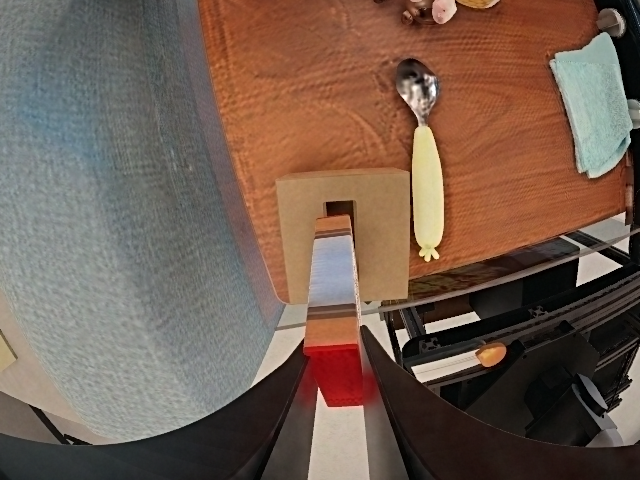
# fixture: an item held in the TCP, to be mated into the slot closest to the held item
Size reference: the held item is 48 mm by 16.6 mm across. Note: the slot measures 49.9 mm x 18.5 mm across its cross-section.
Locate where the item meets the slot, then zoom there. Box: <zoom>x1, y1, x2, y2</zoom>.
<zoom>150, 120, 480, 450</zoom>
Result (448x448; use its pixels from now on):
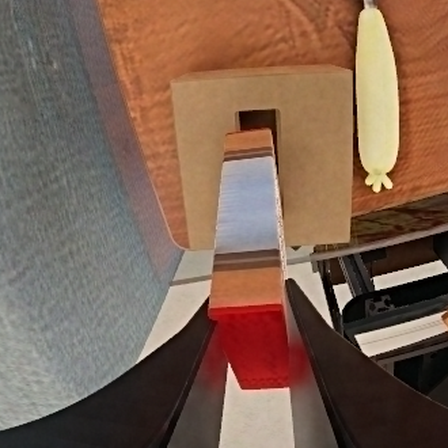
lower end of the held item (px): [256, 180]
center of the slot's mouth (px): [260, 168]
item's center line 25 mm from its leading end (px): [257, 225]
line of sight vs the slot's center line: 18°
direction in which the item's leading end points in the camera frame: [0.04, -0.59, 0.81]
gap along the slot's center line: 9.9 mm
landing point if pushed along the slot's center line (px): [256, 172]
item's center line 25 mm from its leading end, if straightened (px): [257, 206]
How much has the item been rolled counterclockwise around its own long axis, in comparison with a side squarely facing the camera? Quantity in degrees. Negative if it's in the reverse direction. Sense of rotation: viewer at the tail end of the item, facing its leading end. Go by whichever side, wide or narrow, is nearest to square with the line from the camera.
7
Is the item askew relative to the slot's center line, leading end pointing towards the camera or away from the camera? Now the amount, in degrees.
19° towards
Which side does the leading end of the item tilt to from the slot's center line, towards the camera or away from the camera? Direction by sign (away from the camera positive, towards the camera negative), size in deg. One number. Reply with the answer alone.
-19
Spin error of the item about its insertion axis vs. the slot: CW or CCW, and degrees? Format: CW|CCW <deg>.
CCW 5
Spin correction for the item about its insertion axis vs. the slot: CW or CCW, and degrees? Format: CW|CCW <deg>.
CW 5
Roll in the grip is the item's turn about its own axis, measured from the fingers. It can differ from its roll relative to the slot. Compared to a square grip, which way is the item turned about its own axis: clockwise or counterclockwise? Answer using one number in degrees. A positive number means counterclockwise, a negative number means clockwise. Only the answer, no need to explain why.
7
